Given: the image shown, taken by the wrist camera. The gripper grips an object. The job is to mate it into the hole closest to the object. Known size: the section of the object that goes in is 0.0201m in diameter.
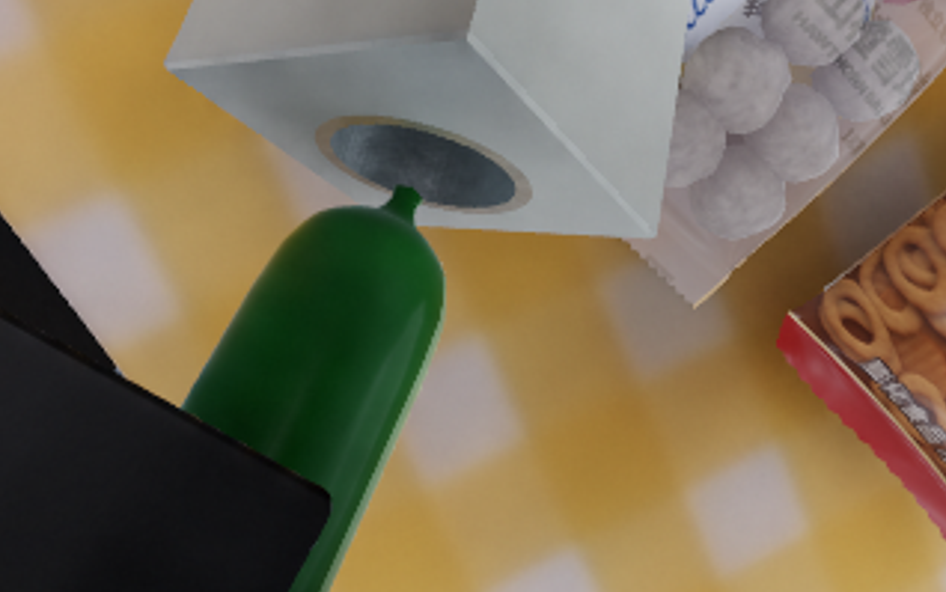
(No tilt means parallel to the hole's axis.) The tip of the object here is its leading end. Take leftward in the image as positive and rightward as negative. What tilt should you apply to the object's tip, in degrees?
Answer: 10°
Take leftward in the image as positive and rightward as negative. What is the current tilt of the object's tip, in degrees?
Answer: -10°
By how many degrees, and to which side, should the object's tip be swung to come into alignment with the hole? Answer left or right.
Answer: 10 degrees, left
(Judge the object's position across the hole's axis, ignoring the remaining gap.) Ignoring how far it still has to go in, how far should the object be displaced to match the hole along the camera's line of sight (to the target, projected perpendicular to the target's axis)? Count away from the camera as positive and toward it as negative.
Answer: -4 mm
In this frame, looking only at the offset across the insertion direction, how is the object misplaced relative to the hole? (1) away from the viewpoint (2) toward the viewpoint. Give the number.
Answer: 1
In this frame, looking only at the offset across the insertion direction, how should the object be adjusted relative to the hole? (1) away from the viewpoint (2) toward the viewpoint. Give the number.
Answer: 2
